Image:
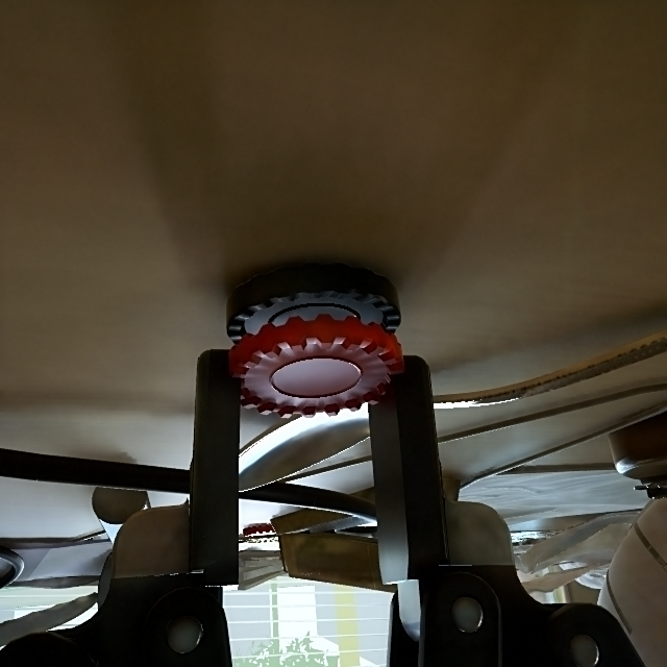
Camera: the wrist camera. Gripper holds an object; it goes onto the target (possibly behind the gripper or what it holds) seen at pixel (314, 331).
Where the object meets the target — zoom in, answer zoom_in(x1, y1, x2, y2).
zoom_in(170, 150, 470, 450)
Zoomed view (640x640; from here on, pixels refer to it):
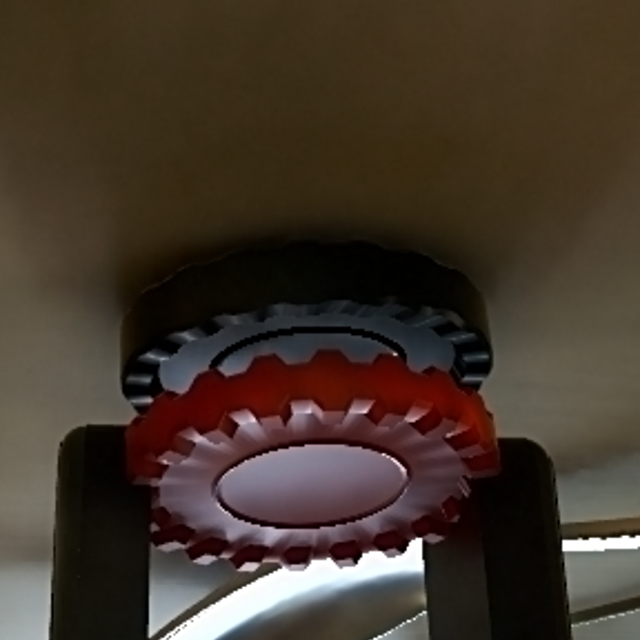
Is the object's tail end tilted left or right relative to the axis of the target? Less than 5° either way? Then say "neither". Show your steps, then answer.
Leading end at (308, 444)
10 mm back along its center line: (317, 552)
If it were straight, that would be at (316, 557)
The difference has a component of 1.1 px right
At about 12.14 px/mm, that's 1.1 / 12.14 = 0.1 mm
Its tail end leans asin(0.1 / 10) = 1° that way, so its leading end points left
Answer: neither
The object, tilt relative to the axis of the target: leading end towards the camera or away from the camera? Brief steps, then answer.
If it were straight, the object would be seen about 69° from end-on
It's seen about 63° from end-on
Its tail end leans 69 - 63 = 6° towards the camera, so its leading end points away from the camera
Answer: away
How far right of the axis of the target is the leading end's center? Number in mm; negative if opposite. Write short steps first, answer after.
Leading end at (308, 444), target at (309, 386)
Gap along the axis ≈ 4.7 mm
Pushed straight on, it lands at (304, 394)
Its miss has a component of 4.8 px left
Scale that way ≈ 11.58 px/mm
Offset = 4.8 / 11.58 = 0.4 mm
Answer: -0.4
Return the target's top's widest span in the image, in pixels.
373 px
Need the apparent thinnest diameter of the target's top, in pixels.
149 px
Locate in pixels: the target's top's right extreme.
(494, 372)
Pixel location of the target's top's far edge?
(313, 451)
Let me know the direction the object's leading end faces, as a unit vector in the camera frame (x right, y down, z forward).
[-0.09, -0.87, 0.49]
